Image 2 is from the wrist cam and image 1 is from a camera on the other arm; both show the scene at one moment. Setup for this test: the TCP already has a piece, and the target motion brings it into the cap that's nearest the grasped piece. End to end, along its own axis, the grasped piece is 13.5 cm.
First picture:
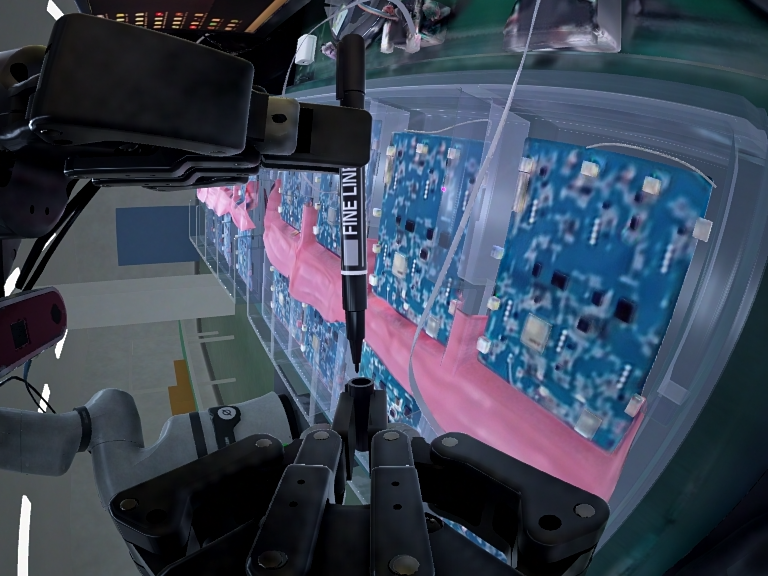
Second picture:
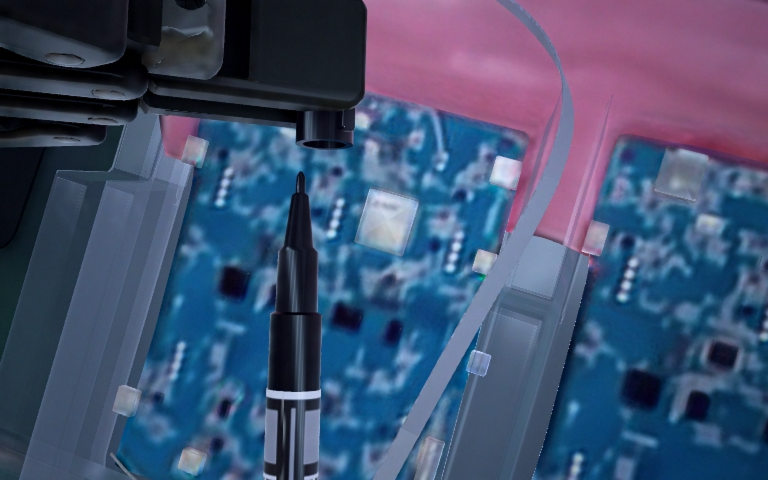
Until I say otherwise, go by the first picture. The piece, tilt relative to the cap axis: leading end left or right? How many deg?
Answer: 0 degrees
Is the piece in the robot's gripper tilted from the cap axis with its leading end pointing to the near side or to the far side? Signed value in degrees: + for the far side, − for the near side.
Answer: 0
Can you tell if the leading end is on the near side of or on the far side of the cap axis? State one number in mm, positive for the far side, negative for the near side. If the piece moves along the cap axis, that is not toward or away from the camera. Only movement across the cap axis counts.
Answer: -4.5
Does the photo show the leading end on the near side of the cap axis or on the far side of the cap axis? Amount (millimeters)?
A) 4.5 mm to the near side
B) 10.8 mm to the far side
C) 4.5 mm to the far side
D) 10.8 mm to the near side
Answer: A
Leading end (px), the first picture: (357, 373)
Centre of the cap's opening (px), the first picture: (361, 382)
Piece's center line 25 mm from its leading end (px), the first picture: (355, 312)
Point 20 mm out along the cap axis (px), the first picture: (359, 336)
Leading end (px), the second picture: (301, 171)
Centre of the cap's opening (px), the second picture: (324, 144)
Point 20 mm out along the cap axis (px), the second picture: (320, 249)
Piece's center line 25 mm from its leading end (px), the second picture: (296, 306)
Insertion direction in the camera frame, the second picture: [0.03, -1.00, 0.08]
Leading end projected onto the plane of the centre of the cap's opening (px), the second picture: (302, 140)
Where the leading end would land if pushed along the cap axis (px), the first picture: (357, 386)
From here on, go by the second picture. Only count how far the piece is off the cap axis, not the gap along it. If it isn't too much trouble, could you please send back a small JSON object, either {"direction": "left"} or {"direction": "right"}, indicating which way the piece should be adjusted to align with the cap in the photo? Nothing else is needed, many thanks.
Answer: {"direction": "right"}
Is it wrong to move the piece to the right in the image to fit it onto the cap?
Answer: No
